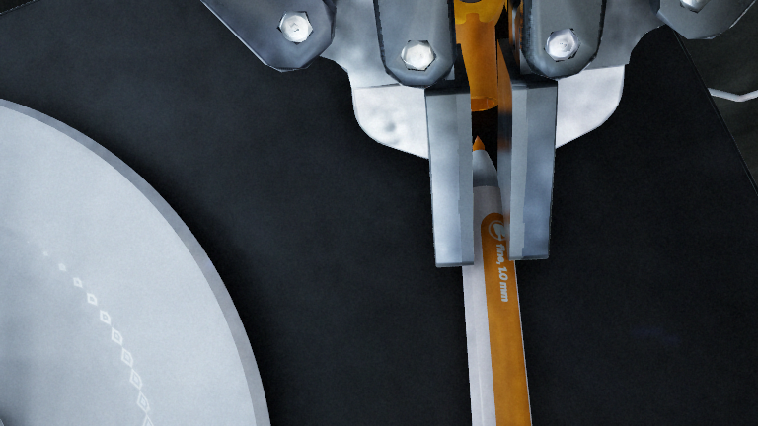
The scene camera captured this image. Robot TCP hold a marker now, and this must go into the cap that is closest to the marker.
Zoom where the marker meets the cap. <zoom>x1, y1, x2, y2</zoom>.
<zoom>350, 70, 550, 270</zoom>
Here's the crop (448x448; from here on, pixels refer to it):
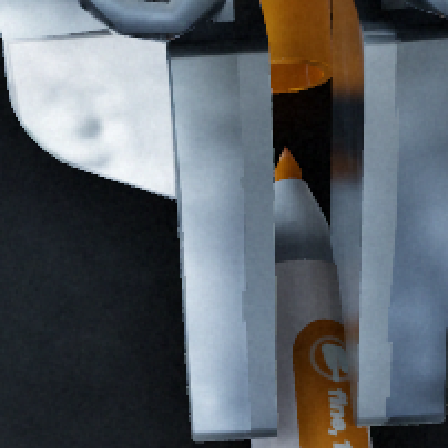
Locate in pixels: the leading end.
(285, 145)
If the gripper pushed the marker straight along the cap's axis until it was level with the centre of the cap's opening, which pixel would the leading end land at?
(282, 78)
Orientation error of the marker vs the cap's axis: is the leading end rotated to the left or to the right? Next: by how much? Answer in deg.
left, 2 degrees
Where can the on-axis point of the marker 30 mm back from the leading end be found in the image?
(309, 422)
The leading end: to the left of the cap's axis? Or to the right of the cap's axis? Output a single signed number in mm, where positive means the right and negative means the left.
0.2
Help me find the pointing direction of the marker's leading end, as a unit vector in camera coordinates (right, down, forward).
[0.00, -0.88, 0.47]
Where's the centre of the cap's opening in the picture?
(280, 77)
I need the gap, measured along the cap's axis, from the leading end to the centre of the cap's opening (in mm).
6.9 mm
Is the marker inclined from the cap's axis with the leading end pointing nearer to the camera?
no
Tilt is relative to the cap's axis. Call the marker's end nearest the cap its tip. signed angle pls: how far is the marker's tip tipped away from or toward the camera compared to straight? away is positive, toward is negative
+18°
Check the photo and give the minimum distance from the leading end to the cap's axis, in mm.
0.5 mm
